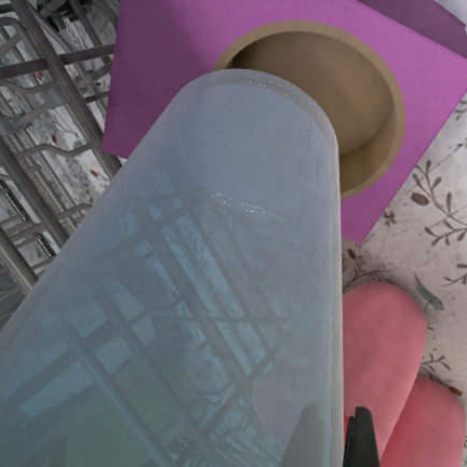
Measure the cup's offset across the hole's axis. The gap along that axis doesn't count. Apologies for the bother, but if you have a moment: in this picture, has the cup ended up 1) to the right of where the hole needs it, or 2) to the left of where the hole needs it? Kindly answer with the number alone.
2

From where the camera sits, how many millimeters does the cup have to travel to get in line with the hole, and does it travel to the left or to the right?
17.2 mm, to the right

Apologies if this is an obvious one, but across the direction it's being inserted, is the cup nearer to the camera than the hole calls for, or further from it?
further

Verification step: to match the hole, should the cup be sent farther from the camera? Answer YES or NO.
NO

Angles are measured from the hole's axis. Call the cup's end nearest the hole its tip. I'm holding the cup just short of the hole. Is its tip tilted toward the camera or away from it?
Toward the camera.
